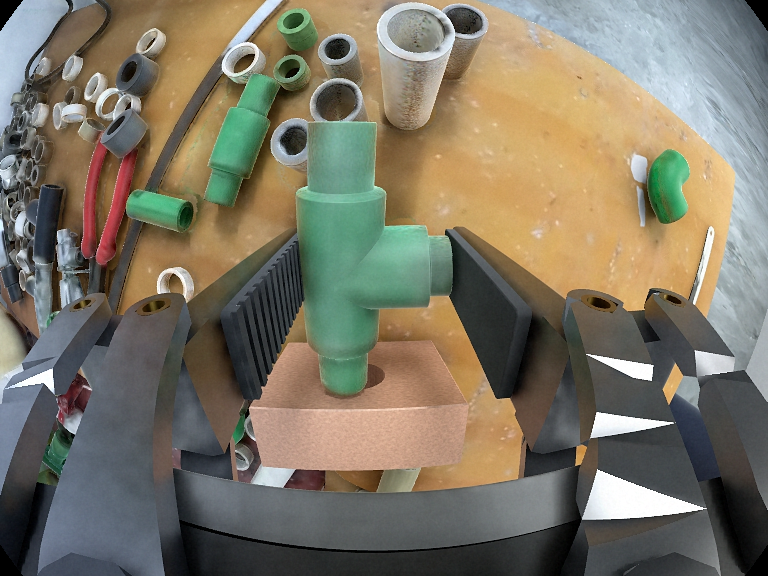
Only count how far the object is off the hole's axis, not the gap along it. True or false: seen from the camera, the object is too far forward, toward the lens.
True
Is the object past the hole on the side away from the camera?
No
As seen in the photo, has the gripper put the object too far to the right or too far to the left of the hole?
It has put it too far to the left.
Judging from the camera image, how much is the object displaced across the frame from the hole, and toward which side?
5 mm toward the left
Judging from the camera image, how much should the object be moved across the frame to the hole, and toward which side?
5 mm toward the right
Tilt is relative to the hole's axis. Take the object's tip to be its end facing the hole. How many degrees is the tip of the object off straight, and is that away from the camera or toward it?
20°, away from the camera
